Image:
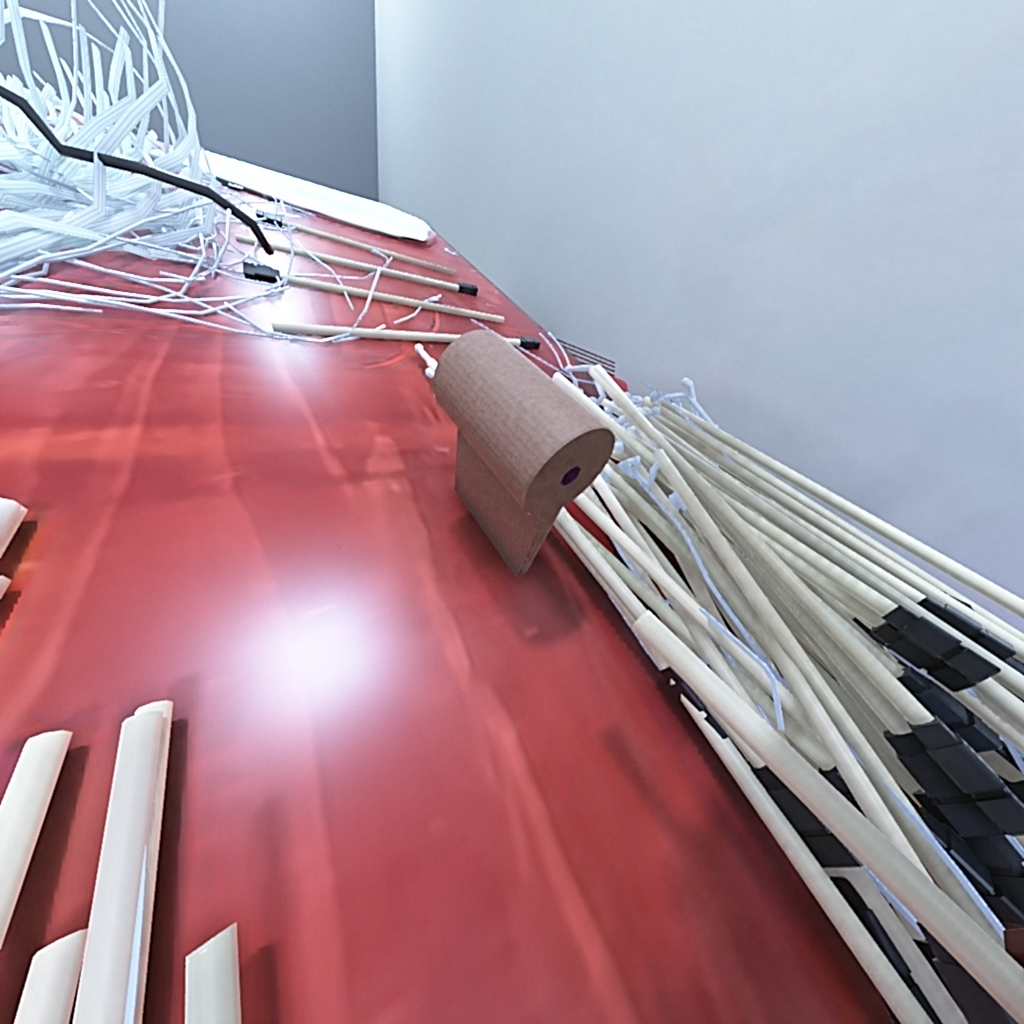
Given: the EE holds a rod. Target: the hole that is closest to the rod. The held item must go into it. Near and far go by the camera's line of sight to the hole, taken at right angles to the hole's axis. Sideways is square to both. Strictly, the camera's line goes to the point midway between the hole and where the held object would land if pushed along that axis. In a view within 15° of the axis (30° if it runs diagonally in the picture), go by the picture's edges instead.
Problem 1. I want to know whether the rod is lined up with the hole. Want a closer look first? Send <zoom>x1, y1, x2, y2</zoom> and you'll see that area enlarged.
<zoom>430, 390, 800, 760</zoom>
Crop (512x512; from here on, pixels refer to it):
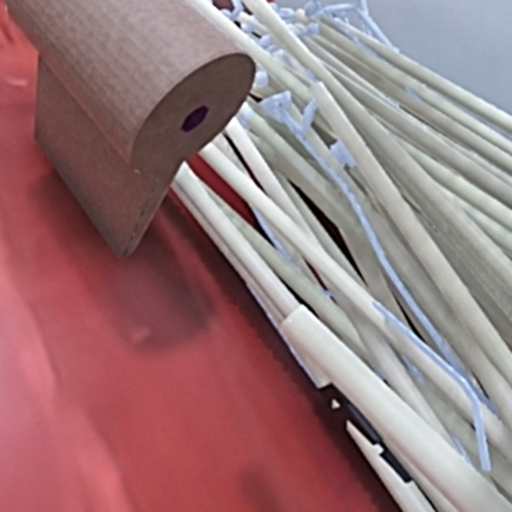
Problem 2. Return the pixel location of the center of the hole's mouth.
(194, 119)
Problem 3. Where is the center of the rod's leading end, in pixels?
(290, 315)
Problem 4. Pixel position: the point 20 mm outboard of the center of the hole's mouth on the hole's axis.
(272, 198)
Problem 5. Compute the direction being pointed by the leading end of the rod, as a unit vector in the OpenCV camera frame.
[-0.59, -0.62, 0.52]
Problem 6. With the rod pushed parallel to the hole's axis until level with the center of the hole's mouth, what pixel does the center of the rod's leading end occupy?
(153, 156)
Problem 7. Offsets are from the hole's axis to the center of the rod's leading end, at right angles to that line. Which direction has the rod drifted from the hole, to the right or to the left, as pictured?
It has drifted to the left.
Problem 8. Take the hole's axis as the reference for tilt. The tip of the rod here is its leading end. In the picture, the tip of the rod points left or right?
left
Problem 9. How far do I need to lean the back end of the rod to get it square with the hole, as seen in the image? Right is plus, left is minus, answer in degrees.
-5°
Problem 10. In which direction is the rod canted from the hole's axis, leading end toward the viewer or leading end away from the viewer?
away
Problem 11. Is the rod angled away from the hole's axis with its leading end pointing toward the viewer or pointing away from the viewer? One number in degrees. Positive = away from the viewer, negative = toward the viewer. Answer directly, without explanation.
4
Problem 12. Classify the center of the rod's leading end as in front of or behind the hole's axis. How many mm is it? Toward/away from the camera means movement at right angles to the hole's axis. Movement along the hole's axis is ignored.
0 mm
